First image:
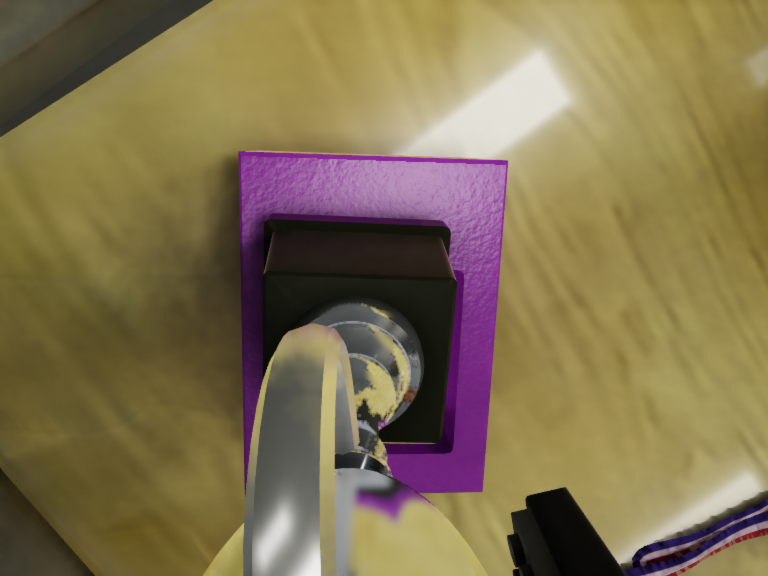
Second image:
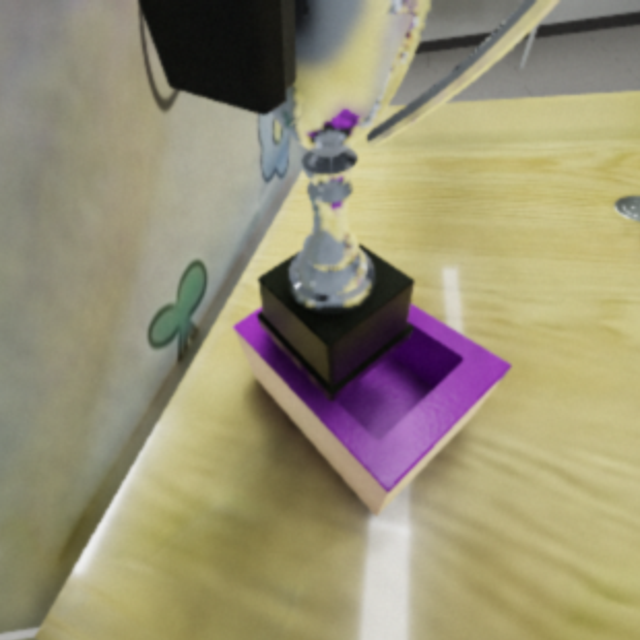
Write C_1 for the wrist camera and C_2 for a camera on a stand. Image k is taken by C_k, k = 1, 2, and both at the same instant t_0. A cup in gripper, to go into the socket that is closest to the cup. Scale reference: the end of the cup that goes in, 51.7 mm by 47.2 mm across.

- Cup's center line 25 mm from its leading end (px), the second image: (332, 295)
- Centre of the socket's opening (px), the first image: (369, 364)
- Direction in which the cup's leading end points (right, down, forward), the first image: [-0.07, -0.31, 0.95]
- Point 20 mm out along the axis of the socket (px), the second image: (371, 326)

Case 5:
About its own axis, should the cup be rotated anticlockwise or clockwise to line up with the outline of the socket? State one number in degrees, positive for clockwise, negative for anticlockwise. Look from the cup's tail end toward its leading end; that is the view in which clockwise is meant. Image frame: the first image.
-1

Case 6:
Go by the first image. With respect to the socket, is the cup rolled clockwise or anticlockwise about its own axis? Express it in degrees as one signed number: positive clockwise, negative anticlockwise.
1

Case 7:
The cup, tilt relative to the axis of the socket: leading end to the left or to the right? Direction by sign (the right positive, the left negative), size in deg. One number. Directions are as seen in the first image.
2
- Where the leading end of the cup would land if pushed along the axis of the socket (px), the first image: (353, 304)
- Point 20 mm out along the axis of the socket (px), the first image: (374, 391)
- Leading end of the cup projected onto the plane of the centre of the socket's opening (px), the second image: (331, 337)
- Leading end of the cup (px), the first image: (353, 309)

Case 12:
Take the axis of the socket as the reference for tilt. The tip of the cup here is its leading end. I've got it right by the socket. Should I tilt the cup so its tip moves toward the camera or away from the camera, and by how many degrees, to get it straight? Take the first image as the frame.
Tip away from the camera, 5°

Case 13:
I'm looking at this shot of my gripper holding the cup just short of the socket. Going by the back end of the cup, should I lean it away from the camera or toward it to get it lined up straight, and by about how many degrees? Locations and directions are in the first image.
Toward the camera, 5°
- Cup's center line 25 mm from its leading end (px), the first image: (356, 345)
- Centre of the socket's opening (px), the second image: (368, 354)

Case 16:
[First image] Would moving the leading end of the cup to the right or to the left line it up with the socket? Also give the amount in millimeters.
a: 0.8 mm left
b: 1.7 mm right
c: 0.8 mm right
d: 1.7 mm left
b
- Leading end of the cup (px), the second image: (331, 330)

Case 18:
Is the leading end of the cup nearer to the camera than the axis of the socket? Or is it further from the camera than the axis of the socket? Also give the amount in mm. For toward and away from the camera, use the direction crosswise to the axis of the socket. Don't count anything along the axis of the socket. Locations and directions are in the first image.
19.0 mm nearer

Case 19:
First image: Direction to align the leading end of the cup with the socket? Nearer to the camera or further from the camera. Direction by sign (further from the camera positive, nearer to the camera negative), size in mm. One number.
19.0
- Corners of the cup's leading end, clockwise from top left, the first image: (267, 212), (446, 220), (430, 394), (267, 391)
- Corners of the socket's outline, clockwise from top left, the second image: (283, 349), (362, 291), (465, 358), (378, 441)
